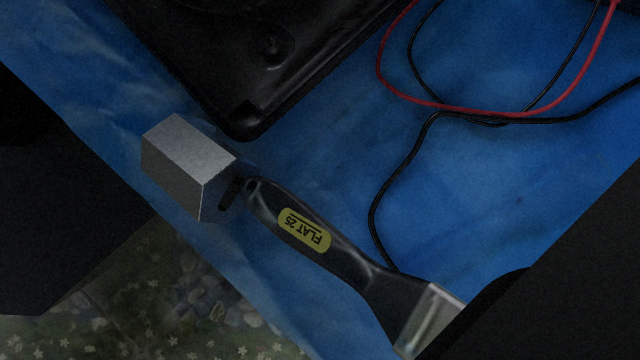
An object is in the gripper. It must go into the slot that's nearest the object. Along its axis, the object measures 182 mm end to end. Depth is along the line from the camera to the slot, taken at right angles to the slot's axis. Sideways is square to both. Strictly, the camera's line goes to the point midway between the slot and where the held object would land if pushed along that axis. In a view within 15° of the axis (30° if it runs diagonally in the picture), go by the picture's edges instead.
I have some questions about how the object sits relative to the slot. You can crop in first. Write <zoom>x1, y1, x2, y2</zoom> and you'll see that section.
<zoom>180, 120, 380, 320</zoom>
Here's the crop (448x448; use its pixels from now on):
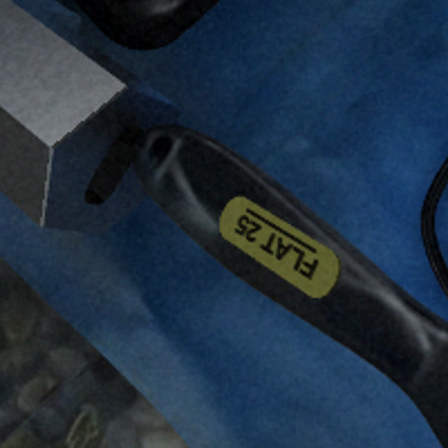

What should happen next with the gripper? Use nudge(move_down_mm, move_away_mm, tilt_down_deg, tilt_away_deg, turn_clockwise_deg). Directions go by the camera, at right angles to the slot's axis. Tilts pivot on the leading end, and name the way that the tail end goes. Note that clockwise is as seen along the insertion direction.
nudge(8.6, -0.6, 0, 15, 0)
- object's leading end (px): [142, 141]
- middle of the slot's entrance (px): [114, 166]
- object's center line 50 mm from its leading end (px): [269, 238]
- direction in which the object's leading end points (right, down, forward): [-0.64, -0.38, 0.67]
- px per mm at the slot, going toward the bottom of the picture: 4.3
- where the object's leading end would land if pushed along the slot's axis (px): [139, 138]
